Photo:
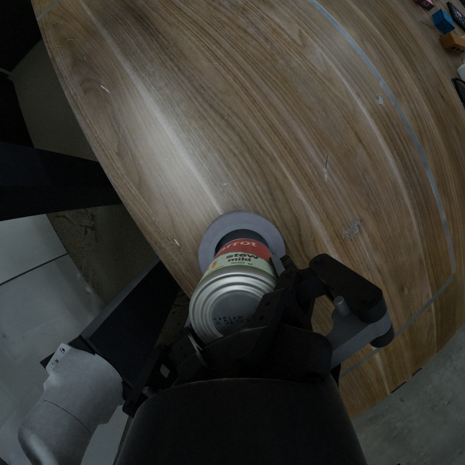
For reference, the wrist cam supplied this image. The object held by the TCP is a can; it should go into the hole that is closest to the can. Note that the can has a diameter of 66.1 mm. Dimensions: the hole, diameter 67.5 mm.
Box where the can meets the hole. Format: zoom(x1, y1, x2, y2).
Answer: zoom(160, 190, 290, 320)
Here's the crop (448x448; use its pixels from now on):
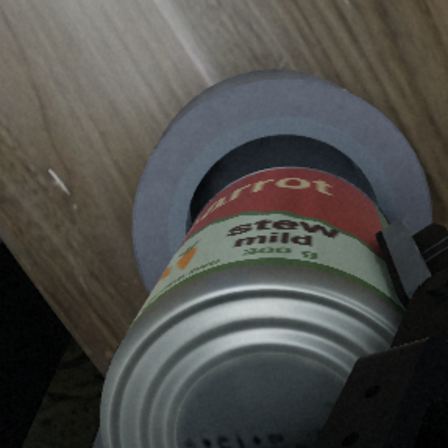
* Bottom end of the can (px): (291, 272)
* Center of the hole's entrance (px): (284, 232)
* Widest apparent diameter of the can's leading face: 219 px
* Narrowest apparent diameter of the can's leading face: 207 px
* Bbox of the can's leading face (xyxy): [182, 164, 401, 372]
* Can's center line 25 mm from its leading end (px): (288, 300)
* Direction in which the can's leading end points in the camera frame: [0.08, -0.15, 0.99]
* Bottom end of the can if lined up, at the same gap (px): (293, 264)
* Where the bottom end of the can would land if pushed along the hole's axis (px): (282, 239)
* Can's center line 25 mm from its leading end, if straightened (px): (299, 301)

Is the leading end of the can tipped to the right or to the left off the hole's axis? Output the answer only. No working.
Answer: Right

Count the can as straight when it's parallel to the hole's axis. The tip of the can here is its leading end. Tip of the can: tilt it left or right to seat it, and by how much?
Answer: Left by 6°

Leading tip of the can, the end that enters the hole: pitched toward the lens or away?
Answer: Away

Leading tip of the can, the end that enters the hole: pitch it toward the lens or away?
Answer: Toward the lens

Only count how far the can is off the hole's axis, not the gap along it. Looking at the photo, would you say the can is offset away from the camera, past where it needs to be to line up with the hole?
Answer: Yes
